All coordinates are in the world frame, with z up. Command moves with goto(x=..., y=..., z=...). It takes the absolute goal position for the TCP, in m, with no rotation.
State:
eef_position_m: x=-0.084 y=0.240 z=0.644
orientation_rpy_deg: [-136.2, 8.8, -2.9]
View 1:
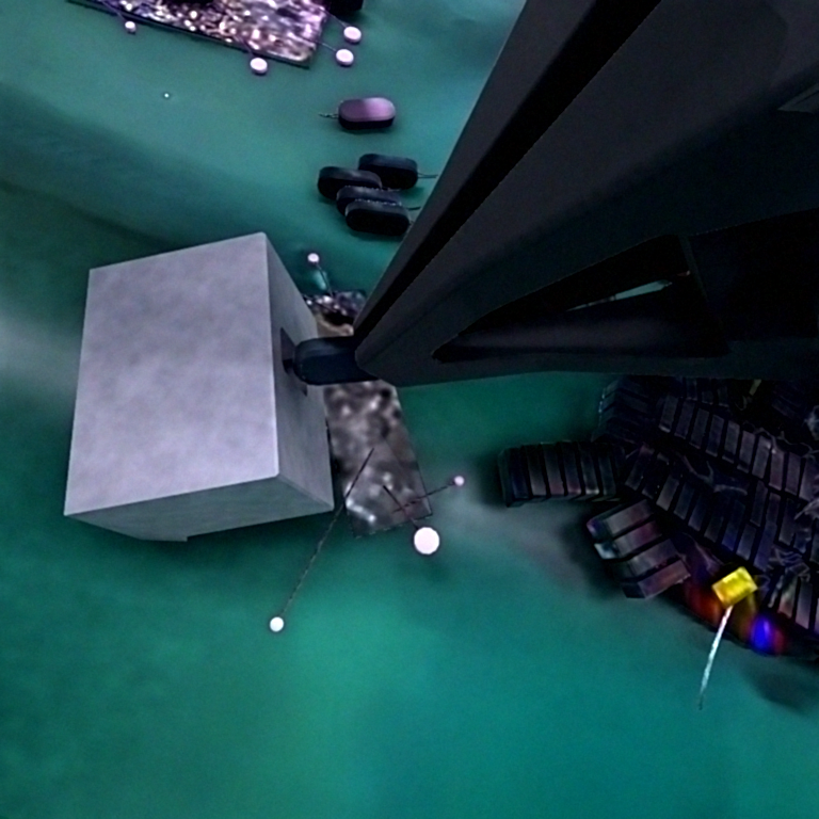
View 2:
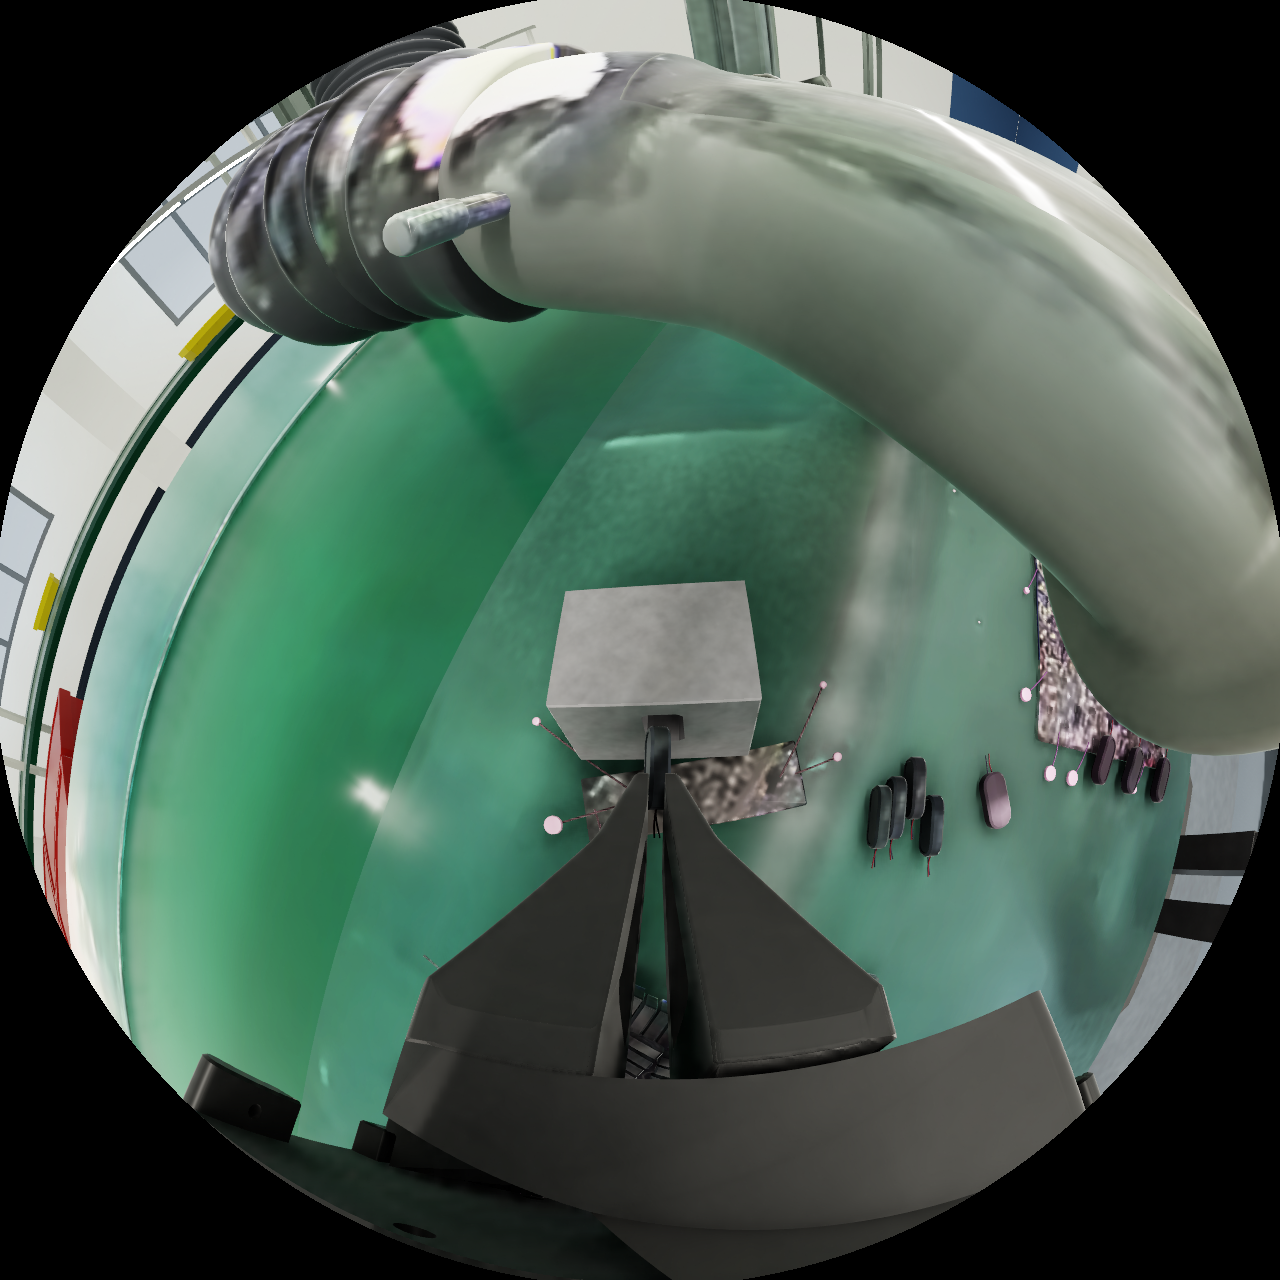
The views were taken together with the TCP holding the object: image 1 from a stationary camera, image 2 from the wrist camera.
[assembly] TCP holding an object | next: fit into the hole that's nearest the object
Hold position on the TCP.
goto(x=-0.084, y=0.240, z=0.644)

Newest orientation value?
[-136.2, 8.8, -2.9]
